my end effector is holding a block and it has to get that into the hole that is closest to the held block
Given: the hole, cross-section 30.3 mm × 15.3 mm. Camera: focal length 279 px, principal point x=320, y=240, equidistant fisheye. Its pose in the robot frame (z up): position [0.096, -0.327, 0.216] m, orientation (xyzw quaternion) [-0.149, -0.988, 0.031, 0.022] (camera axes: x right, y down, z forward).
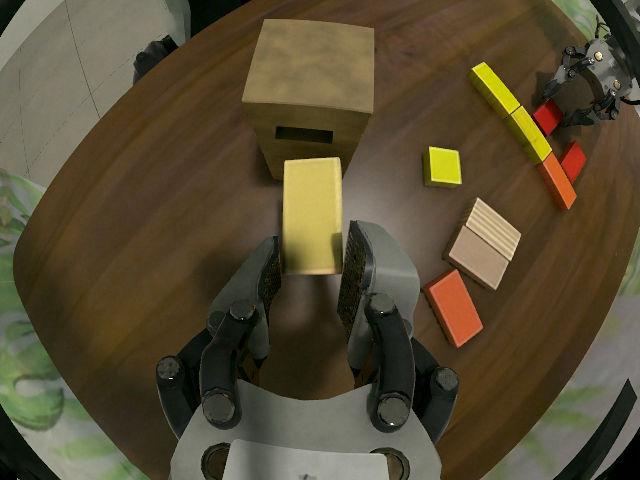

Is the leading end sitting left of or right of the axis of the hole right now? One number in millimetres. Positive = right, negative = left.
7.1
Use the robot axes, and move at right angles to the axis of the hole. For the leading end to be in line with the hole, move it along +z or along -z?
+z
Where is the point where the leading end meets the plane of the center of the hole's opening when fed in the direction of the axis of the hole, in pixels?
x=315, y=148
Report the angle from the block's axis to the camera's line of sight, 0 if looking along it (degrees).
66.9°
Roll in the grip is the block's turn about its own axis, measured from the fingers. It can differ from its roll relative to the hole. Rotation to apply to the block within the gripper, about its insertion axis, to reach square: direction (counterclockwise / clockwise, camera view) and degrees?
clockwise, 9.0°
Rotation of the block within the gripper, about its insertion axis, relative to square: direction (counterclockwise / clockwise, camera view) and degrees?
counterclockwise, 9.0°
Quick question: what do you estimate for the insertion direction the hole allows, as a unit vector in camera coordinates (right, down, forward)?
[0.09, -0.99, 0.07]
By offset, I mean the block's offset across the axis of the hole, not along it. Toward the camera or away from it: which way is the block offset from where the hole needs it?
Away
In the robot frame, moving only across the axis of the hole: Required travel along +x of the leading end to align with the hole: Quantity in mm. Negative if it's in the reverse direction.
5.8
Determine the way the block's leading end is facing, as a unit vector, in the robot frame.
[-0.29, -0.95, -0.06]
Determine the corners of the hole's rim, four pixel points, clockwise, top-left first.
x=271, y=125, x=334, y=131, x=332, y=143, x=274, y=138
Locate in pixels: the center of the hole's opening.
x=303, y=134
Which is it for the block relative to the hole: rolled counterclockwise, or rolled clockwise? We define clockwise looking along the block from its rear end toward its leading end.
Counterclockwise
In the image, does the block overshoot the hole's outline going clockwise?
No.
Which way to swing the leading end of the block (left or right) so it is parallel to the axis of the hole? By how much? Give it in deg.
Right, 5.4°
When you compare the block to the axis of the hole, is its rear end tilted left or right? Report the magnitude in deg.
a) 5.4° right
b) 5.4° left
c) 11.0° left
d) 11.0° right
a
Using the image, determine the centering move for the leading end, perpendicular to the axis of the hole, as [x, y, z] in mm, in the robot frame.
[5.8, -2.4, 16.8]
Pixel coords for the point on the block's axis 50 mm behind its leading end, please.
x=313, y=255
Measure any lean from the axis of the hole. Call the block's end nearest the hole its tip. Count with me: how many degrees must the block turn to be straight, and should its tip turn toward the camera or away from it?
3.7 degrees, toward the camera.
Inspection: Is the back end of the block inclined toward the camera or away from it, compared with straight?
The back end is inclined 3.7° toward the camera.
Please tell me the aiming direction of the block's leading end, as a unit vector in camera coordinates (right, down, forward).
[-0.01, -0.99, 0.13]
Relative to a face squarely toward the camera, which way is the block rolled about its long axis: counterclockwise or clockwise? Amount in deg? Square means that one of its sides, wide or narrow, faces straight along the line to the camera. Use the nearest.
Counterclockwise, 8.6°
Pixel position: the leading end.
x=313, y=163
